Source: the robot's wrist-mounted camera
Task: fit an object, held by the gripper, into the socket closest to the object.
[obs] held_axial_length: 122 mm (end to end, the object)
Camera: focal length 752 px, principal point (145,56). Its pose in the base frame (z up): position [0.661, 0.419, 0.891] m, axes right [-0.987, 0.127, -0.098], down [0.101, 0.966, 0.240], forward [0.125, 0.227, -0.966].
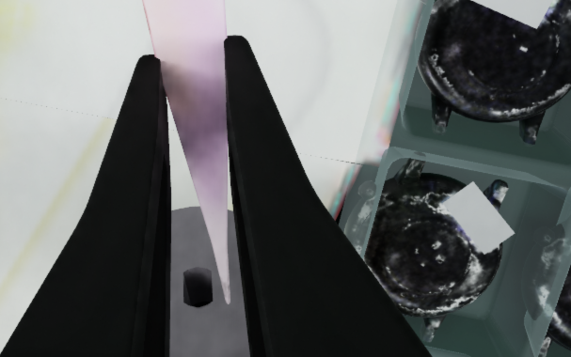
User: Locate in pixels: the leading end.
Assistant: (227,291)

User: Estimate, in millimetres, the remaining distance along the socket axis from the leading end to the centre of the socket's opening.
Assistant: 9.6 mm

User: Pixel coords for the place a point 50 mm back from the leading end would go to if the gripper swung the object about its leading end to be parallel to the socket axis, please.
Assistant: (205,157)

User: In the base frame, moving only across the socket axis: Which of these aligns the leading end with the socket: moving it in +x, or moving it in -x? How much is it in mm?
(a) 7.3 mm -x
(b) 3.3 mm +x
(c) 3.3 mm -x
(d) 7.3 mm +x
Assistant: d

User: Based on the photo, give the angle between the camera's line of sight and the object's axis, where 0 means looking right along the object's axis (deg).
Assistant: 30 degrees

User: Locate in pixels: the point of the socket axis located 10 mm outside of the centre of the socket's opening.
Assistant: (193,266)

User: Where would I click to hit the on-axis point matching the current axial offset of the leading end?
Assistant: (193,267)

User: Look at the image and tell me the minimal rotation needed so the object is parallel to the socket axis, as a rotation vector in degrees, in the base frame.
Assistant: [-4, 0, 0]

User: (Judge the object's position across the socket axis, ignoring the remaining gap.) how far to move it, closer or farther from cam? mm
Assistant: farther, 7.2 mm

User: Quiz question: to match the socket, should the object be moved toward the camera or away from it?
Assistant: Away from it

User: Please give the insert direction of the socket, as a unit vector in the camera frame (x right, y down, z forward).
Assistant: [0.15, 0.68, 0.72]

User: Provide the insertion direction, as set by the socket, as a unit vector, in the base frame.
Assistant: [0.01, 0.84, -0.54]

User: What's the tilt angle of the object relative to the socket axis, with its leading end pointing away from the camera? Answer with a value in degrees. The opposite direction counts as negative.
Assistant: -4

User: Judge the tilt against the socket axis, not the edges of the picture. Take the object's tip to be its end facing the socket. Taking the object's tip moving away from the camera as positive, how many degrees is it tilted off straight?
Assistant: -4°

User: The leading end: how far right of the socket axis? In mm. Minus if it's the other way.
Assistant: +6.4

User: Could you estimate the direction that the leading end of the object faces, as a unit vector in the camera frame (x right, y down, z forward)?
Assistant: [0.15, 0.73, 0.67]

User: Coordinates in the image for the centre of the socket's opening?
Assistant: (197,286)

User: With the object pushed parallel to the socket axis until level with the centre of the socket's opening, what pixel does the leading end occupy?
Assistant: (230,310)
